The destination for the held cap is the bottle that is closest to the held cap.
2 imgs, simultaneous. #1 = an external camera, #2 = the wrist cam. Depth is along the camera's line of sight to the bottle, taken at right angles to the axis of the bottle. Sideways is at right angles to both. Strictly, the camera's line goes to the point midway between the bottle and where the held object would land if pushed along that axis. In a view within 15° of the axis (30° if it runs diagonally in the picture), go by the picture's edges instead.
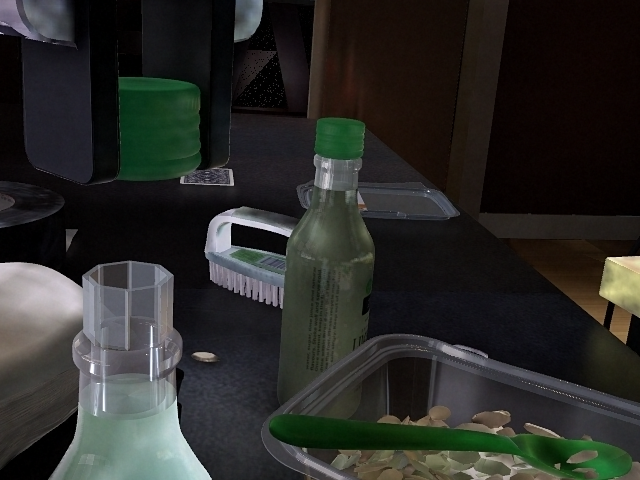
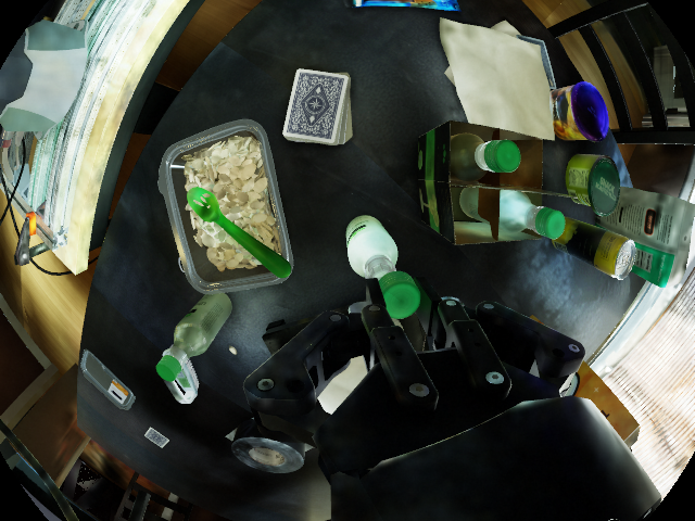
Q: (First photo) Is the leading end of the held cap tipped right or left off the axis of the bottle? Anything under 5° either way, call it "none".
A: none
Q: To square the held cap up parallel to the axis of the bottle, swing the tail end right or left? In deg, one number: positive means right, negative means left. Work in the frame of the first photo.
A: 1
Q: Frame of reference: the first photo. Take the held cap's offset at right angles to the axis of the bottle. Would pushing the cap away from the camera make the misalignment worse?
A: No
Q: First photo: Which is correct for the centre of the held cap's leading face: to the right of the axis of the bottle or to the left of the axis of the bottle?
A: Right
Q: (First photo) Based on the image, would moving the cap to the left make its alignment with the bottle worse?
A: No
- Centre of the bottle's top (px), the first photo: [128, 275]
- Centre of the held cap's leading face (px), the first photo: [140, 168]
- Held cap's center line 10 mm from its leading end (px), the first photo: [139, 121]
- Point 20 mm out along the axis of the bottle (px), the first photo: [128, 190]
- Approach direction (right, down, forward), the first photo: [-0.07, 0.95, 0.30]
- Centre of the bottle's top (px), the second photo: [384, 282]
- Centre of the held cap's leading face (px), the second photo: [394, 288]
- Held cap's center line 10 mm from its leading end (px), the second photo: [398, 295]
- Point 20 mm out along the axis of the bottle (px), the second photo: [388, 294]
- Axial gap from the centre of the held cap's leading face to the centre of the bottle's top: 27 mm
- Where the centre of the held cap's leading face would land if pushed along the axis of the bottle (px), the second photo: [387, 273]
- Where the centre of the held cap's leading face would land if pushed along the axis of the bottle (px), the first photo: [139, 286]
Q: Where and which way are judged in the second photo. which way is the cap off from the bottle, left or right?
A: right
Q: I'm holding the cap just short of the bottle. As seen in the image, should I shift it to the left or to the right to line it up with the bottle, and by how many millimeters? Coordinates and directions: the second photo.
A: To the left, 5 mm
